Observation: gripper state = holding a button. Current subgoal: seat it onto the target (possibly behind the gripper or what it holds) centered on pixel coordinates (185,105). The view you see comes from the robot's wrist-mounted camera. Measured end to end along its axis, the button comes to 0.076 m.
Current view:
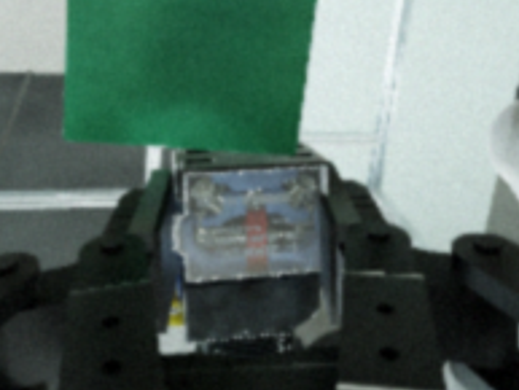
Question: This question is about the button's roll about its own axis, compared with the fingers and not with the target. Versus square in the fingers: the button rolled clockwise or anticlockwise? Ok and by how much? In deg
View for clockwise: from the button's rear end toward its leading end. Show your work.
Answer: Across its leading end, its midline runs from [173, 157] to [318, 149]
Square in the fingers, that would run from [174, 155] to [320, 151]
So it's rolled about 7° clockwise
=> clockwise, 7 deg
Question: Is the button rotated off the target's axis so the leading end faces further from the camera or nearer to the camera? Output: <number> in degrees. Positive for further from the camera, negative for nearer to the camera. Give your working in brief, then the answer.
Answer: Leading end at [247, 153]
30 mm back along its center line: [250, 278]
If it were straight, that would be at [235, 262]
The difference has a component of 18.2 px nearer to the camera
At about 2.55 px/mm, that's 18.2 / 2.55 = 7.1 mm
Its rear end leans asin(7.1 / 30) = 14° that way, so its leading end points further from the camera
=> 14
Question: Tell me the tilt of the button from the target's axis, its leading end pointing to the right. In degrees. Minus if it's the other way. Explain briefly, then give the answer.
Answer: Leading end at [247, 153]
30 mm back along its center line: [250, 278]
If it were straight, that would be at [235, 262]
The difference has a component of 14.5 px to the right
At about 4.07 px/mm, that's 14.5 / 4.07 = 3.6 mm
Its rear end leans asin(3.6 / 30) = 7° that way, so its leading end points to the left
=> -7
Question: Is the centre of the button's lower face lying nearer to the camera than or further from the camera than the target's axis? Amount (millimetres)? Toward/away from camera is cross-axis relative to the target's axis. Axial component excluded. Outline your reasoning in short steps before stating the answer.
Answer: Leading end at [247, 153], target at [185, 105]
Gap along the axis ≈ 9.2 mm
Pushed straight on, it lands at [251, 117]
Its miss has a component of 5.8 px nearer to the camera
Scale that way ≈ 1.56 px/mm
Offset = 5.8 / 1.56 = 3.7 mm
=> nearer, 3.7 mm
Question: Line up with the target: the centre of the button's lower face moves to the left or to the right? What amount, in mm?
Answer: left, 15.8 mm
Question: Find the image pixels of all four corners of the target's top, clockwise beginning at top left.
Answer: [103, 67], [272, 80], [298, 157], [60, 142]
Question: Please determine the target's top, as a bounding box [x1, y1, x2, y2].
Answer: [60, 67, 298, 157]
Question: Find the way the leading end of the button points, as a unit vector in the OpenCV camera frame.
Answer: [-0.02, -1.00, -0.01]
